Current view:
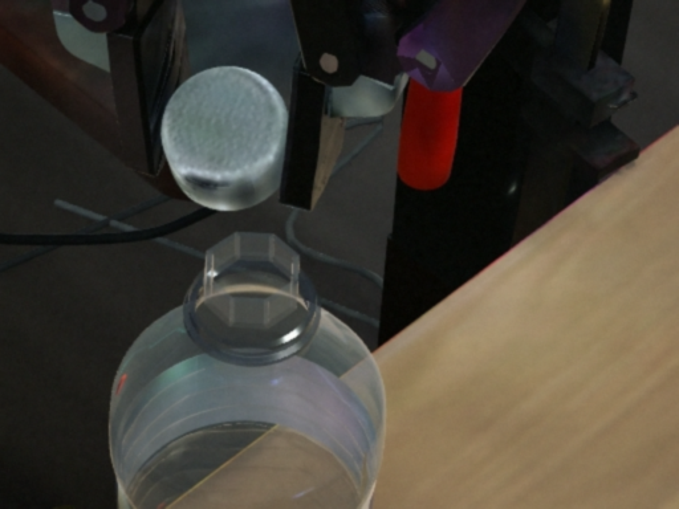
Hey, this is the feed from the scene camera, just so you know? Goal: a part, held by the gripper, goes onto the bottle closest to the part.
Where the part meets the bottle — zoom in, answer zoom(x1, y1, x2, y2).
zoom(110, 40, 420, 350)
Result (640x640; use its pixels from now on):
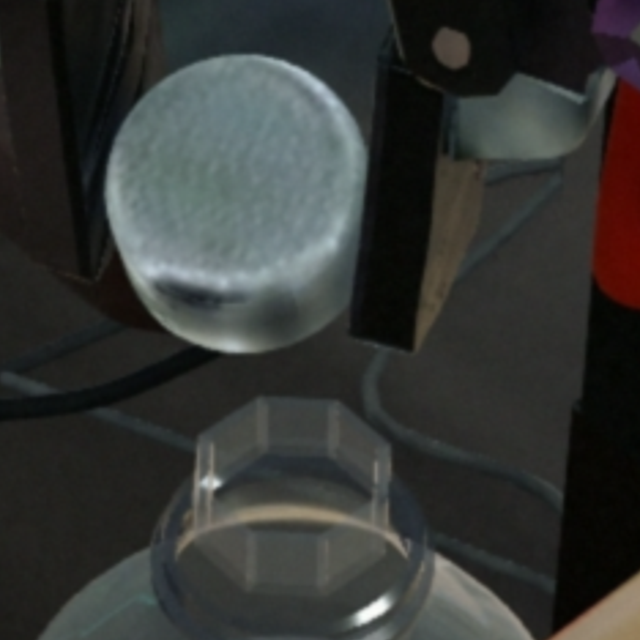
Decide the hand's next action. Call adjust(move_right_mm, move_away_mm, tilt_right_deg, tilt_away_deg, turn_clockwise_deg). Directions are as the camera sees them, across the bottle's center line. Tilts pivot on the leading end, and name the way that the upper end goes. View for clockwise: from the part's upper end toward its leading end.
adjust(4.4, -4.0, 8, 22, 0)
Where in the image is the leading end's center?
[249, 226]
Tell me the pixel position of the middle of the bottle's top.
[292, 469]
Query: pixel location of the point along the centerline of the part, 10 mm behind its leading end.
[235, 186]
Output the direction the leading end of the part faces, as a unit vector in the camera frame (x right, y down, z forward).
[0.08, 0.34, 0.94]
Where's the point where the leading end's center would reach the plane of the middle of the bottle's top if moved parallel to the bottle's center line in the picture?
[250, 440]
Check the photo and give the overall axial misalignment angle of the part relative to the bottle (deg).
23
